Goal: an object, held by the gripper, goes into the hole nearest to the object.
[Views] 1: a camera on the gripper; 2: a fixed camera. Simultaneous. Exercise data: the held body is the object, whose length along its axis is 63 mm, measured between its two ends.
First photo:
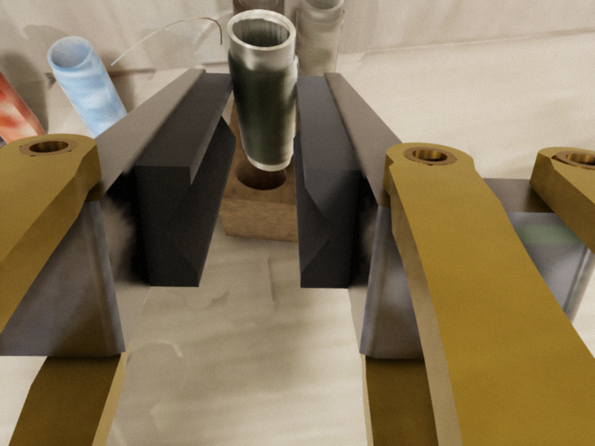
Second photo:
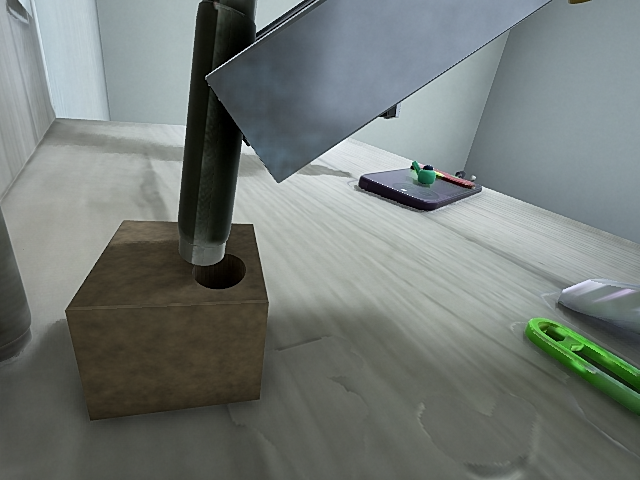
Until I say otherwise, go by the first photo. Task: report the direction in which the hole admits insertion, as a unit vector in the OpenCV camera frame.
[-0.03, 0.40, 0.92]
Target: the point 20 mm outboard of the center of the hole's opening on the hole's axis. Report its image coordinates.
[258, 140]
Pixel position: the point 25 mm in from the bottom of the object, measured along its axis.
[266, 118]
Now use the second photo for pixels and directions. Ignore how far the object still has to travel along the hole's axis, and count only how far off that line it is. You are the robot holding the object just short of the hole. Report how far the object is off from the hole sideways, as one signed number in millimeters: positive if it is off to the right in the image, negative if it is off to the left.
-4.5 mm
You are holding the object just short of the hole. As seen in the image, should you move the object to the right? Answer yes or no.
Yes
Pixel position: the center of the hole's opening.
[219, 269]
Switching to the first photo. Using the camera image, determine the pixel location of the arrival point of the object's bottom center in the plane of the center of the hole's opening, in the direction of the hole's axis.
[269, 162]
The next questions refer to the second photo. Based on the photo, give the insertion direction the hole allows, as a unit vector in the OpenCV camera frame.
[-0.14, 0.89, 0.42]
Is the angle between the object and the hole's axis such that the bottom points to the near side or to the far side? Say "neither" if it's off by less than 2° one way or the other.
neither
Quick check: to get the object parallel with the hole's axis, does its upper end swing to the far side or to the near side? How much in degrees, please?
near side, 0.2°
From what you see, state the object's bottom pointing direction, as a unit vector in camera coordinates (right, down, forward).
[-0.24, 0.89, 0.39]
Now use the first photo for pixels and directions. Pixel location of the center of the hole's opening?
[261, 172]
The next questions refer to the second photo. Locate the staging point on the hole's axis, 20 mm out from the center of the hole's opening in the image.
[221, 198]
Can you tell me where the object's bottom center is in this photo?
[202, 251]
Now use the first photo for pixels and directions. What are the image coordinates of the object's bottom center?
[269, 155]
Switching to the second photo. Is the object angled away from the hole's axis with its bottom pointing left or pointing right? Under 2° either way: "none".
left
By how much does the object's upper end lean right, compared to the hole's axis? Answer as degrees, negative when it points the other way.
6.0
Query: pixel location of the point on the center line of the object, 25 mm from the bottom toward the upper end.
[213, 158]
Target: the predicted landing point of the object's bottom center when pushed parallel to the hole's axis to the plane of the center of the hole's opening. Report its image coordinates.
[202, 265]
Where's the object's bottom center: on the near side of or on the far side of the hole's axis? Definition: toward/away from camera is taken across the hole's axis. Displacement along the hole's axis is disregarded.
far side
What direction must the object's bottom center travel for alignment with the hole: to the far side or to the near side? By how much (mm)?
near side, 2.5 mm
